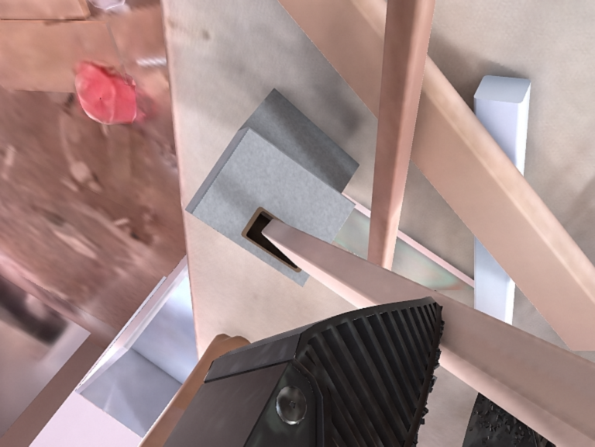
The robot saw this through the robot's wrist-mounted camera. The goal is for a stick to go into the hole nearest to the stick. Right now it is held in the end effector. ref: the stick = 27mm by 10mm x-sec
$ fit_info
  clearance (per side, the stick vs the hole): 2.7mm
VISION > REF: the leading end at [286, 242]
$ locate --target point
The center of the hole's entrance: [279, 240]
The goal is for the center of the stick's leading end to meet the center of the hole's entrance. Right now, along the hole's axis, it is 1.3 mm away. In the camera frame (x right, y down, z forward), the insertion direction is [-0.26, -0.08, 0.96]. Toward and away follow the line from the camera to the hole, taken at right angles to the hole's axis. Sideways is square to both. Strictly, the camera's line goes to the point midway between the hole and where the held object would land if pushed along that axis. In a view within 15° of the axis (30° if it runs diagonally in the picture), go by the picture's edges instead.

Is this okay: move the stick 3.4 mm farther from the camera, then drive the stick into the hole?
No. That move goes the wrong way. Roll the stick 9° counterclockwise, as seen from its rear end. Move the stick 3.4 mm closer to the camera. Then slide it straight in.
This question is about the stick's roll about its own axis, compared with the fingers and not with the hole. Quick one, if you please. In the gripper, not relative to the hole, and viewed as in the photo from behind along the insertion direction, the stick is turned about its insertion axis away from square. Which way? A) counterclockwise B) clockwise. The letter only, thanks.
A
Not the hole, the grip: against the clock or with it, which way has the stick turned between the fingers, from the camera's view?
against
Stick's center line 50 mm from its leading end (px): [312, 258]
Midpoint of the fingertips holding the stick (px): [480, 329]
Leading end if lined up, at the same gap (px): [280, 240]
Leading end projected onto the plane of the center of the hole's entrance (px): [285, 242]
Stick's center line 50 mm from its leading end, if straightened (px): [314, 255]
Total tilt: 2°
